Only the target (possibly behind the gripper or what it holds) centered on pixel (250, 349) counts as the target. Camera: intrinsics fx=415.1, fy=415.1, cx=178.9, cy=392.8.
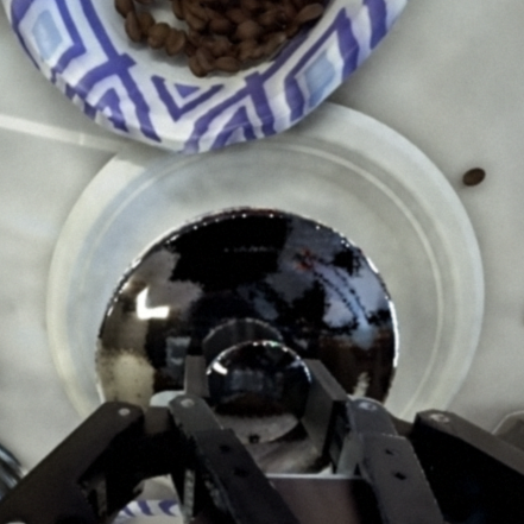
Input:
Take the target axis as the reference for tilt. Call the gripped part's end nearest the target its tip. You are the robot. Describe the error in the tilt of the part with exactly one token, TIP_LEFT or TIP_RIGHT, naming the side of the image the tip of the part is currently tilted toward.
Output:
TIP_LEFT
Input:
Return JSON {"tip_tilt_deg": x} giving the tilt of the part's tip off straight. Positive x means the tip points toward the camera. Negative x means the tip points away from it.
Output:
{"tip_tilt_deg": -5}
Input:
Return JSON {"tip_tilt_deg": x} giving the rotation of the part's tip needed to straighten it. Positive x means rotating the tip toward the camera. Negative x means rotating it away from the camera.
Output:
{"tip_tilt_deg": 5}
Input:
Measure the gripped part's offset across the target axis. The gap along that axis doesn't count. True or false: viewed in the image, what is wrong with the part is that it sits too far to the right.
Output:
False
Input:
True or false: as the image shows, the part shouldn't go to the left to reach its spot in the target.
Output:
True
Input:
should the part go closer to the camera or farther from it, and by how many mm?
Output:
farther from the camera, 9 mm
